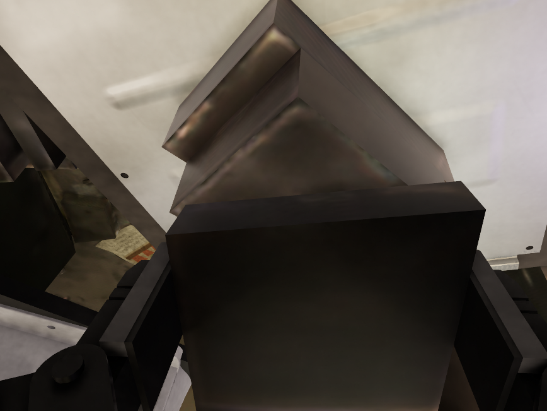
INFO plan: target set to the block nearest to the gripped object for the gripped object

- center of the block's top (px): [318, 223]
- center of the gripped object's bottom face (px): [316, 311]
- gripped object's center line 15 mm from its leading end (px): [317, 350]
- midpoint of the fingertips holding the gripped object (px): [315, 269]
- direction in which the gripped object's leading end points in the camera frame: [0.06, -0.41, 0.91]
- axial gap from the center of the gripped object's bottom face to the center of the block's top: 40.1 mm
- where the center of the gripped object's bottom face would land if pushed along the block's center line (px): [316, 211]
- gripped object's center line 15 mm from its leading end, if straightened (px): [316, 361]

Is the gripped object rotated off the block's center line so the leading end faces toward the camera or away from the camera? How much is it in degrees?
away, 22°

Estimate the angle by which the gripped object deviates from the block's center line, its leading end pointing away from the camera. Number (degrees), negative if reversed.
22

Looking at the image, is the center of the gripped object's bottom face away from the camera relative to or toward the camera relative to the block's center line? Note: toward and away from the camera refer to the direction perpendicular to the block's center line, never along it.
toward

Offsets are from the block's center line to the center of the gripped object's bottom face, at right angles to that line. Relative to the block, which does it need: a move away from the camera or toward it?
away
